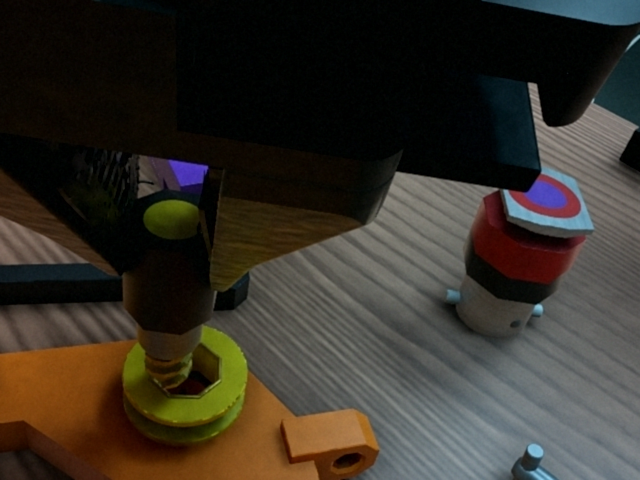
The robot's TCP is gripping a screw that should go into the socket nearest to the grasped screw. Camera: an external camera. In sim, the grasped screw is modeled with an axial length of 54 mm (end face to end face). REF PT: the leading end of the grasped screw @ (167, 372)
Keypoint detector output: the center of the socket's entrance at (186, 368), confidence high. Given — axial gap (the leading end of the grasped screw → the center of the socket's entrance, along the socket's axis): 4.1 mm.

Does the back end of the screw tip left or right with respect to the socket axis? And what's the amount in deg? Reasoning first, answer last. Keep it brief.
Lower end at (167, 372)
50 mm back along its center line: (174, 231)
If it were straight, that would be at (170, 230)
The difference has a component of 3.4 px right
At about 4.68 px/mm, that's 3.4 / 4.68 = 0.7 mm
Its back end leans asin(0.7 / 50) = 1° that way, so its lower end points left
So: right, 1°
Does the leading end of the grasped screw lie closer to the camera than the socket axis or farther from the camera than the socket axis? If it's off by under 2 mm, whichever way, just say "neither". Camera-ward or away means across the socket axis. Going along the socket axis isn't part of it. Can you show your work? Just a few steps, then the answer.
Lower end at (167, 372), socket at (186, 368)
Gap along the axis ≈ 4.1 mm
Pushed straight in, it lands at (167, 381)
Its miss has a component of 13.3 px closer to the camera
Scale that way ≈ 2.97 px/mm
Offset = 13.3 / 2.97 = 4.5 mm
So: closer
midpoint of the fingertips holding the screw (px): (173, 258)
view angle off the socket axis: 38°
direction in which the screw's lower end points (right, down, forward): [-0.17, 0.74, 0.65]
